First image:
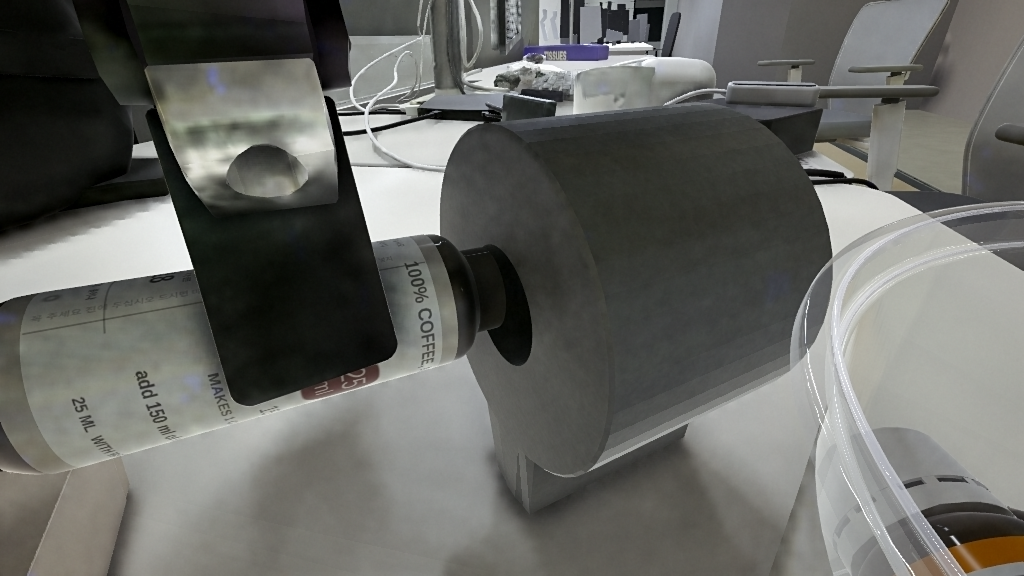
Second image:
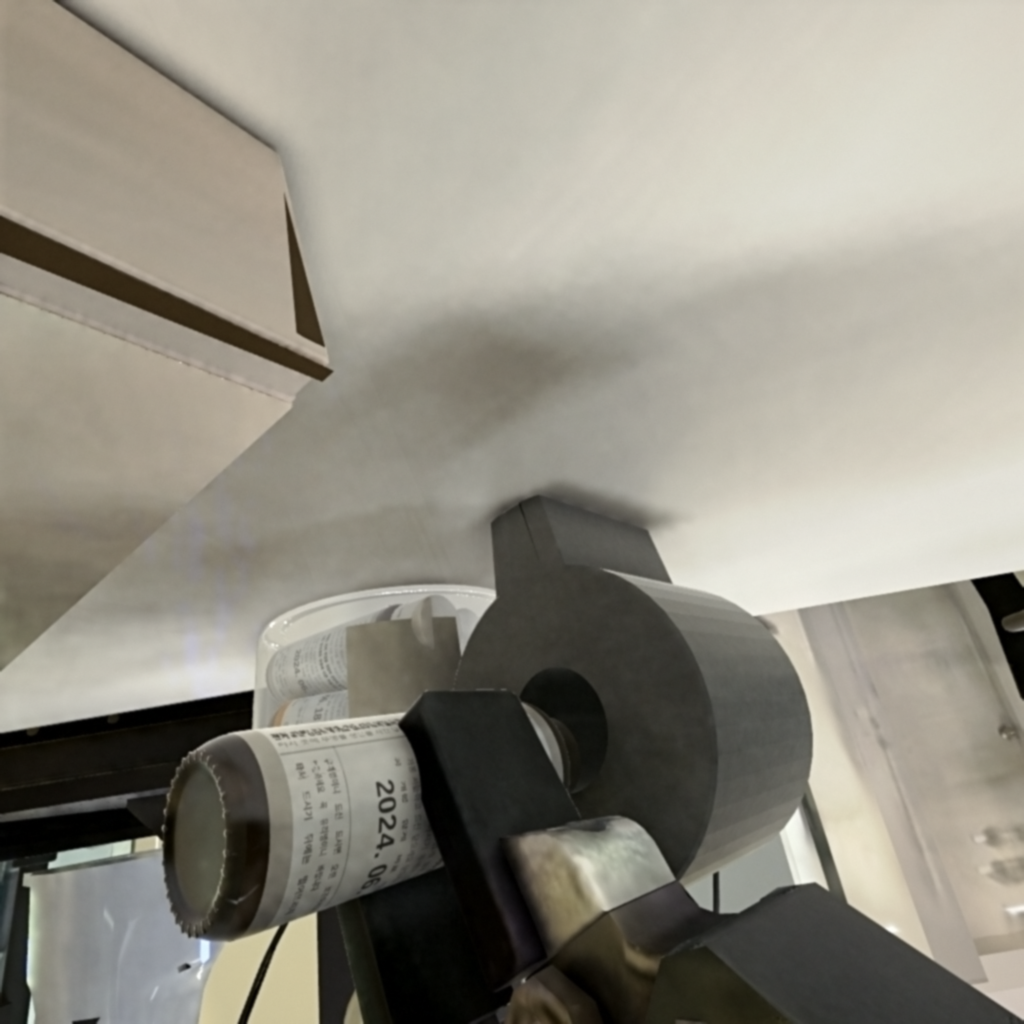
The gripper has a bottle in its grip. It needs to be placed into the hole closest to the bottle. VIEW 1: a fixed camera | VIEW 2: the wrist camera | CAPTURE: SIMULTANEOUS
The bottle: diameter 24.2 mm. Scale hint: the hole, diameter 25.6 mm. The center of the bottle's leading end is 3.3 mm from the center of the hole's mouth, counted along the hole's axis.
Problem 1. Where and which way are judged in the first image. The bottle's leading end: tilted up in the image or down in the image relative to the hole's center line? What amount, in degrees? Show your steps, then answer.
Leading end at (487,287)
50 mm back along its center line: (184,353)
If it were straight, that would be at (188,365)
The difference has a component of 12.3 px up in the image
At about 6.65 px/mm, that's 12.3 / 6.65 = 1.8 mm
Its rear end leans asin(1.8 / 50) = 2° that way, so its leading end points down in the image
Answer: 2 degrees down
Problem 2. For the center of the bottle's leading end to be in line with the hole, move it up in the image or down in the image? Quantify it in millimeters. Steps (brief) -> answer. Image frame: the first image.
Leading end at (487,287), hole at (500,305)
Gap along the axis ≈ 3.3 mm
Pushed straight in, it lands at (502,283)
Its miss has a component of 20.7 px up in the image
Scale that way ≈ 4.96 px/mm
Offset = 20.7 / 4.96 = 4.2 mm
Answer: 4.2 mm down
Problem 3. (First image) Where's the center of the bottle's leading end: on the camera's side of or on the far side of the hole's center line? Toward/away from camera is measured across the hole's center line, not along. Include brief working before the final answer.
The first image: leading end at (487,287), hole at (500,305)
The second image: leading end at (549,757), hole at (558,728)
Let g be the gap along the axis, d the offset away from the first image's camera, and s the offset downward in the first image
s ≈ -4.2 mm
In the first image it looks 1.6 mm out along the axis: 0.93 g + 0.38 d + 0.01 s = 1.6
In the second image it looks 2.4 mm out along the axis: 0.63 g - 0.63 d + 0.46 s = 2.4
Solving: g = 3.2 mm, d = -3.6 mm
Answer: Camera's side
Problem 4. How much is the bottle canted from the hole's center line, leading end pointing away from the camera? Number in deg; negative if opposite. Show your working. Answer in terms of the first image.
If it were straight, the bottle would be seen about 69° from end-on
It's seen about 68° from end-on
Its rear end leans 69 - 68 = 1° towards the camera, so its leading end points away from the camera
Answer: +1
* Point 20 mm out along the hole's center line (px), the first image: (405,332)
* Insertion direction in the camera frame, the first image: [0.88, -0.23, 0.41]
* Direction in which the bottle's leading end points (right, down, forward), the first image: [0.88, -0.20, 0.43]
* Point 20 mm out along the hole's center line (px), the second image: (492,735)
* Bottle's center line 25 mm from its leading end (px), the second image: (460,778)
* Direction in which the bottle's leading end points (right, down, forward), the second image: [0.67, 0.15, 0.72]
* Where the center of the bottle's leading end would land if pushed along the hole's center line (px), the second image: (559,756)
